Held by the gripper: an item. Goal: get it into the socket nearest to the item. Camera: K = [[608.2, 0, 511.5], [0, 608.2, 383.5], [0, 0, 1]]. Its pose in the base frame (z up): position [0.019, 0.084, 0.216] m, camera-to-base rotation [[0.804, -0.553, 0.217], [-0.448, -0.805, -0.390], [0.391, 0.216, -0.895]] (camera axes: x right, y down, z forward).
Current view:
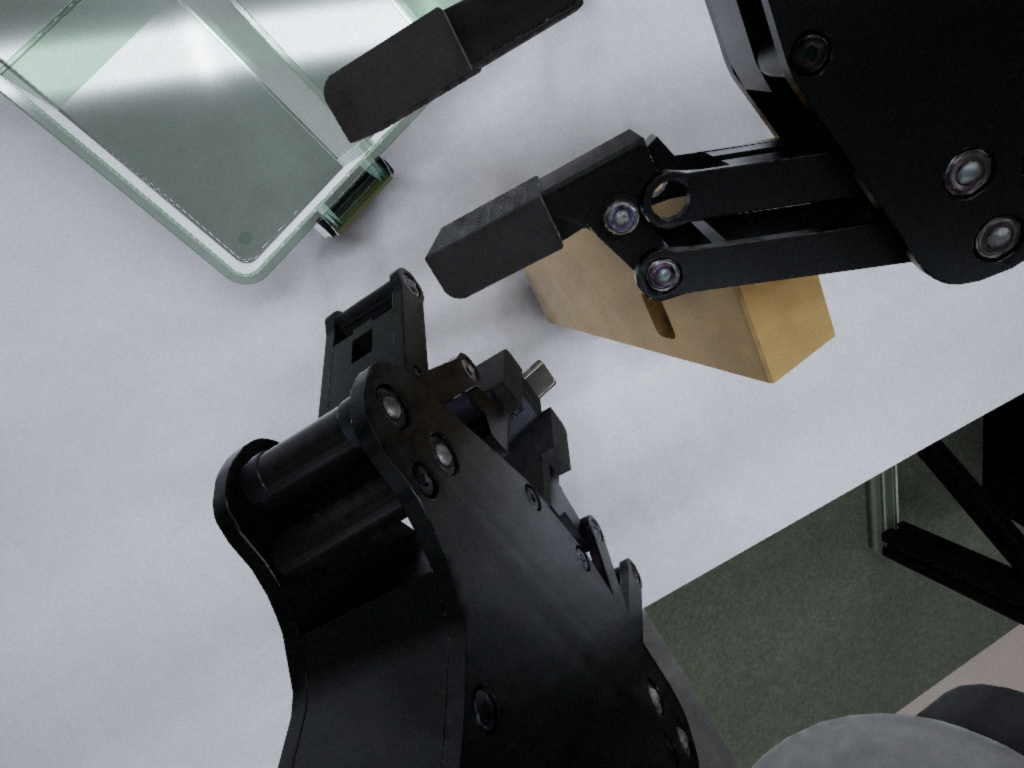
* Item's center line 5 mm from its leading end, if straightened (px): (531, 382)

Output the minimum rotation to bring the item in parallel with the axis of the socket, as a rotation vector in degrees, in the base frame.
[0, -3, -7]

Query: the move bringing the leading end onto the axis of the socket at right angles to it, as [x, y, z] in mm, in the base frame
[0.0, -5.2, -0.2]

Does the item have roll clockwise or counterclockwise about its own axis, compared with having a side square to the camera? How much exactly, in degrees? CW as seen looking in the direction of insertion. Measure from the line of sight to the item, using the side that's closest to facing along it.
Clockwise, 28°

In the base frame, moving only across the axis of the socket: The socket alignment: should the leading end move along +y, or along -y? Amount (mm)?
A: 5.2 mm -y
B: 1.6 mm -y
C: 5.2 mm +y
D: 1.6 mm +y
A
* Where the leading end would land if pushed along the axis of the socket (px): (652, 298)

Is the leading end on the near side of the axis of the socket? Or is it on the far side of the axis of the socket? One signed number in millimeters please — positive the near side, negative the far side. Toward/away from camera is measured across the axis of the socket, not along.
2.5
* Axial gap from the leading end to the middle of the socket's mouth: 35.1 mm

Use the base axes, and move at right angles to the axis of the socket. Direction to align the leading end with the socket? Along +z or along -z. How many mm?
-z, 0.2 mm
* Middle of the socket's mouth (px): (658, 315)

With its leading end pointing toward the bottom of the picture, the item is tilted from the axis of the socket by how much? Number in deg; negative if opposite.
-8

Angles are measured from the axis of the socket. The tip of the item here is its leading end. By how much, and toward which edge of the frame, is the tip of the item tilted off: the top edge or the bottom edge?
8° toward the top edge
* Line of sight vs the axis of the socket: 63°
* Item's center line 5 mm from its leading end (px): (533, 384)
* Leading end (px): (547, 371)
